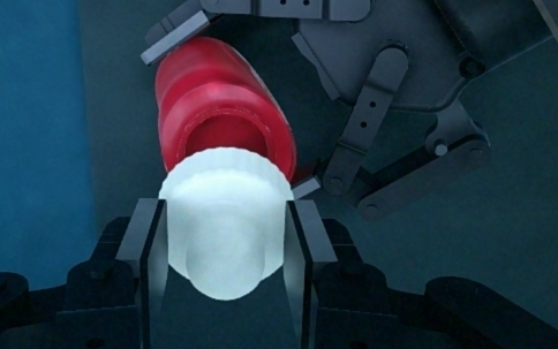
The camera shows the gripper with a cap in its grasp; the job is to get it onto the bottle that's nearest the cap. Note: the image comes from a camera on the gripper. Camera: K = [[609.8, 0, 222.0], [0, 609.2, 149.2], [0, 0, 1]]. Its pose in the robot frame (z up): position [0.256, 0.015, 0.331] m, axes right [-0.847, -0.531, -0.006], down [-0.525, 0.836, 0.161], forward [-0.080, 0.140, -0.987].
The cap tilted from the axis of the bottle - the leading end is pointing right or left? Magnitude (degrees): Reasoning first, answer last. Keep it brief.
Leading end at [225, 207]
30 mm back along its center line: [225, 273]
If it were straight, that would be at [225, 239]
The difference has a component of 0.7 px left
At about 4.2 px/mm, that's 0.7 / 4.2 = 0.2 mm
Its back end leans asin(0.2 / 30) = 0° that way
So: 0°
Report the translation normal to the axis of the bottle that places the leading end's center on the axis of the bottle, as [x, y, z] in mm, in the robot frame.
[6.4, -10.5, 0.0]
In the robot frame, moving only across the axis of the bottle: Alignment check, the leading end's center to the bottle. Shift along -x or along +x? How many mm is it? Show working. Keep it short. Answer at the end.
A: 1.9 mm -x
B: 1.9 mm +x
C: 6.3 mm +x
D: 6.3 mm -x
Move right ≈ 0.2 mm, along [-0.85, -0.53, 0.00]
Move down in the image ≈ -12.3 mm, along [-0.53, 0.85, 0.00]
x: 0.2 × -0.85 + -12.3 × -0.53 = 6.3 mm
So: C
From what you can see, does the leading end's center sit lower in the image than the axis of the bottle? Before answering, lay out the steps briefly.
Leading end at [225, 207], bottle at [226, 157]
Gap along the axis ≈ 12.2 mm
Pushed straight on, it lands at [226, 197]
Its miss has a component of 39.8 px down in the image
Scale that way ≈ 3.23 px/mm
Offset = 39.8 / 3.23 = 12.3 mm
So: Yes
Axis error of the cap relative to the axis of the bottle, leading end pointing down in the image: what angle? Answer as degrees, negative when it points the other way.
-17
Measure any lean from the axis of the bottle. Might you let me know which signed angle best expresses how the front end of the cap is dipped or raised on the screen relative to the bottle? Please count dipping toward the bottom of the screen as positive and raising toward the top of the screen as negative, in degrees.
-17°
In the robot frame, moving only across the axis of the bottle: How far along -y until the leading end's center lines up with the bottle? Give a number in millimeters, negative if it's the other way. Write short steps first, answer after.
Move right ≈ 0.2 mm, along [-0.85, -0.53, 0.00]
Move down in the image ≈ -12.3 mm, along [-0.53, 0.85, 0.00]
y: 0.2 × -0.53 + -12.3 × 0.85 = -10.6 mm
So: 10.6
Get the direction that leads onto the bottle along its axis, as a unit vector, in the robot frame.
[0.00, 0.00, -1.00]
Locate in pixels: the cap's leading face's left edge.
[157, 207]
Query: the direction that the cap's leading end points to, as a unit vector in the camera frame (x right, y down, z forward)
[0.01, -0.44, 0.90]
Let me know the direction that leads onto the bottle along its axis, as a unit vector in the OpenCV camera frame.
[0.01, -0.16, 0.99]
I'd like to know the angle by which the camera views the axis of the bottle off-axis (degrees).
10
